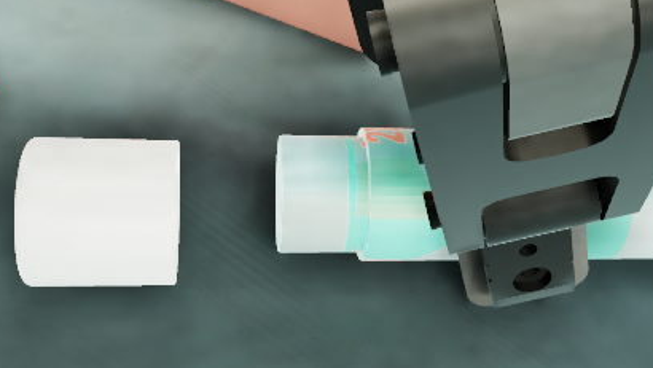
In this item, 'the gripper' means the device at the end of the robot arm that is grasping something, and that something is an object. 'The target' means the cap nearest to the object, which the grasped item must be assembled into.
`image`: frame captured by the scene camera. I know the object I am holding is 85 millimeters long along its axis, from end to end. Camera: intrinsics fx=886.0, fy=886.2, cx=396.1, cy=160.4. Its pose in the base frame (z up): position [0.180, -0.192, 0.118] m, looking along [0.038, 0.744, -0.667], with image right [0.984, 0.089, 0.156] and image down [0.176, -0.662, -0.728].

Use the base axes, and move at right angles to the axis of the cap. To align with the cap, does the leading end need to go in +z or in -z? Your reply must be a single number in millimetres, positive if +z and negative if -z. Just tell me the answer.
1.9

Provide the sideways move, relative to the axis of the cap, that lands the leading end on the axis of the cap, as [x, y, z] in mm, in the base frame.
[1.5, -6.5, 1.9]

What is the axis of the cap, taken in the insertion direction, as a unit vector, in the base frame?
[-0.97, -0.23, 0.00]

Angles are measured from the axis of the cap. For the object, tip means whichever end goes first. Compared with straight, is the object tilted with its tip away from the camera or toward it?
It's tilted with its tip away from the camera.

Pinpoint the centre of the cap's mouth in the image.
(177, 212)

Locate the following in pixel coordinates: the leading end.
(278, 193)

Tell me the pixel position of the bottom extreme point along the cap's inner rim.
(175, 277)

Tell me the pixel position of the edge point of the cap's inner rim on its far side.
(179, 211)

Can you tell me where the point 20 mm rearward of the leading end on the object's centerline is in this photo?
(386, 194)

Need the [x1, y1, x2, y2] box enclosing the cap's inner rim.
[174, 149, 179, 276]

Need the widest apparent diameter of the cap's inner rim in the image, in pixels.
126 px

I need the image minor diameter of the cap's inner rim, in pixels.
5 px

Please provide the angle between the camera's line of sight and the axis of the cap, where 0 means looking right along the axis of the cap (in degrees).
88°

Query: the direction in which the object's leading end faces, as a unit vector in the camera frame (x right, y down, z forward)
[-0.98, -0.01, -0.18]

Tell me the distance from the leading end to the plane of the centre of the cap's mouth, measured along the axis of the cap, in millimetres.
17.5 mm

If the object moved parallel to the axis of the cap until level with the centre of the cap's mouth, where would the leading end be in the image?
(178, 192)
